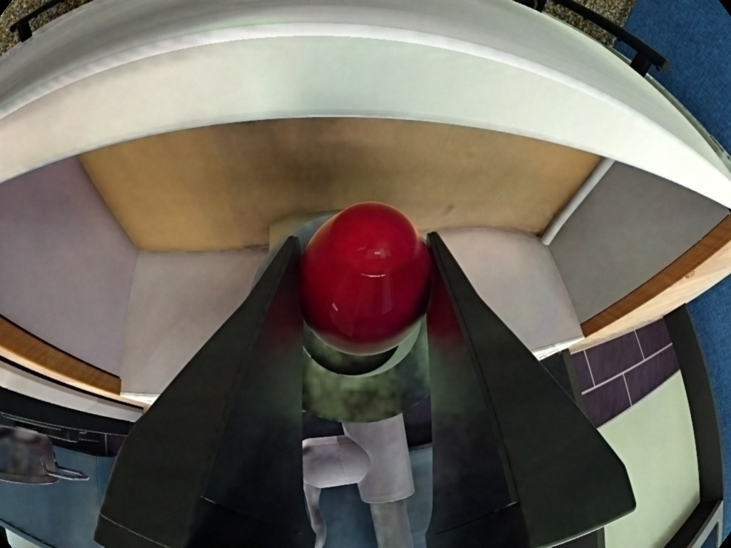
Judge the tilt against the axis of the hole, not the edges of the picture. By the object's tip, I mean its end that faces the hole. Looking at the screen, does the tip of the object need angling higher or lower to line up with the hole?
Higher

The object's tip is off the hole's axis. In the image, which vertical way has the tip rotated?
Down

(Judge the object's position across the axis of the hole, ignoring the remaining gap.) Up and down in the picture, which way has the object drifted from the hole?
Up

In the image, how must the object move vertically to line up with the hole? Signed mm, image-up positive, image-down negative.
-4.3 mm

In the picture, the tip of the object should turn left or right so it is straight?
left

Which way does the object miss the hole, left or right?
right
